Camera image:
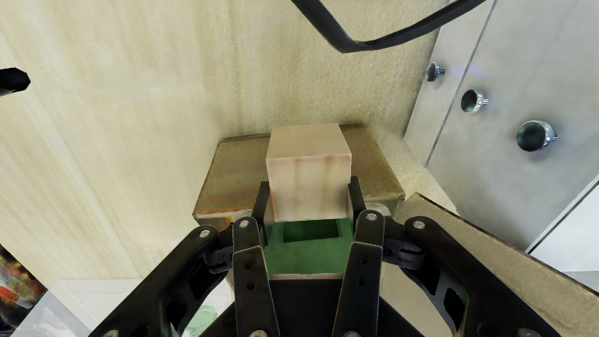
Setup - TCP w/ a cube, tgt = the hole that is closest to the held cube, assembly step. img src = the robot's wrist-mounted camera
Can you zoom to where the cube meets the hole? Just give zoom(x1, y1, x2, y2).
zoom(220, 140, 410, 330)
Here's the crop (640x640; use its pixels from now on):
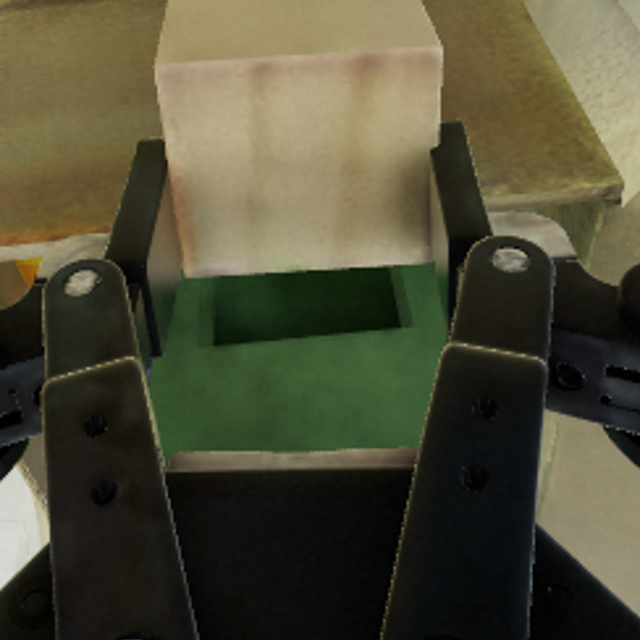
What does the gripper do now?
Tilt the cube's back end 3° left and 8° to the near side, pivoting on its leading end. Shift the cube 3 mm left and 12 mm to the far side. Then guide it straight in.
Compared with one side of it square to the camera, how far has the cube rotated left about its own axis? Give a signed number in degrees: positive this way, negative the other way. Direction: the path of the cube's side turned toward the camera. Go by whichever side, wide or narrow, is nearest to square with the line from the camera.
-1
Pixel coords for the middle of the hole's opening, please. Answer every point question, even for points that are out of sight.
(297,249)
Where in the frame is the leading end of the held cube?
(301,192)
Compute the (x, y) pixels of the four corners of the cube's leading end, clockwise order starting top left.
(198,136), (393,124), (434,264), (184,279)
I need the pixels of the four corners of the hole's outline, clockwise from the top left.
(202,186), (379,168), (413,326), (197,348)
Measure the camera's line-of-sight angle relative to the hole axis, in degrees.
42
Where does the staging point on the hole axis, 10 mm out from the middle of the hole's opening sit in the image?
(293,221)
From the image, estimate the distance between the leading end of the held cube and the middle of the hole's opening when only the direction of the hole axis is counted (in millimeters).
31
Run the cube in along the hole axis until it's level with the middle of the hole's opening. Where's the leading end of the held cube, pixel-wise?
(311,285)
